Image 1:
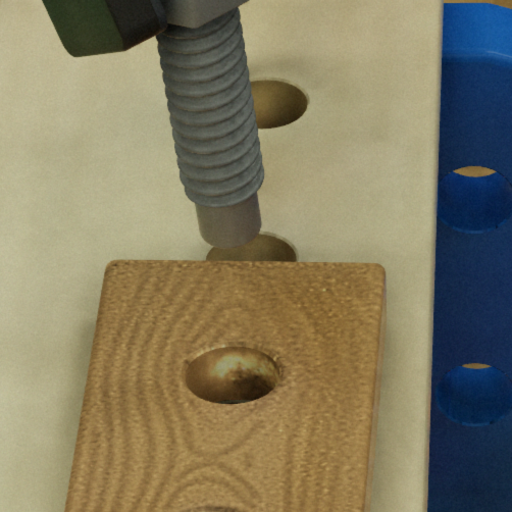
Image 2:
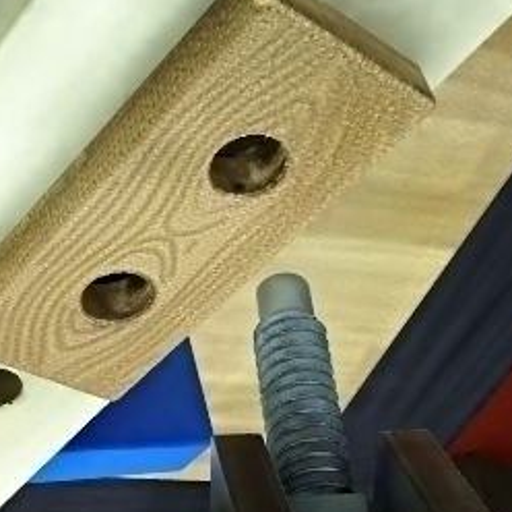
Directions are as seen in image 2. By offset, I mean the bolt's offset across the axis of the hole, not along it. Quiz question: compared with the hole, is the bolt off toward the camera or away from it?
Away from it
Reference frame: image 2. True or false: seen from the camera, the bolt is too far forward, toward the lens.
False
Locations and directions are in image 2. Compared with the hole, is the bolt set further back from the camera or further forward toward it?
Further back
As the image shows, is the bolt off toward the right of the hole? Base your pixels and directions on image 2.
No
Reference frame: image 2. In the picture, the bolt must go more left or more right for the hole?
More right
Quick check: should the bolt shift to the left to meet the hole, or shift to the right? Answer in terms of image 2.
It should shift to the right.
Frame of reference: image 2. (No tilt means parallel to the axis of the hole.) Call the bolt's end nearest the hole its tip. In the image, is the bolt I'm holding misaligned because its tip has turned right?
Yes
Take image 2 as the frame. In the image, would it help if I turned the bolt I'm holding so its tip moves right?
No
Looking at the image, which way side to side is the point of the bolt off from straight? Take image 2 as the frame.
Right
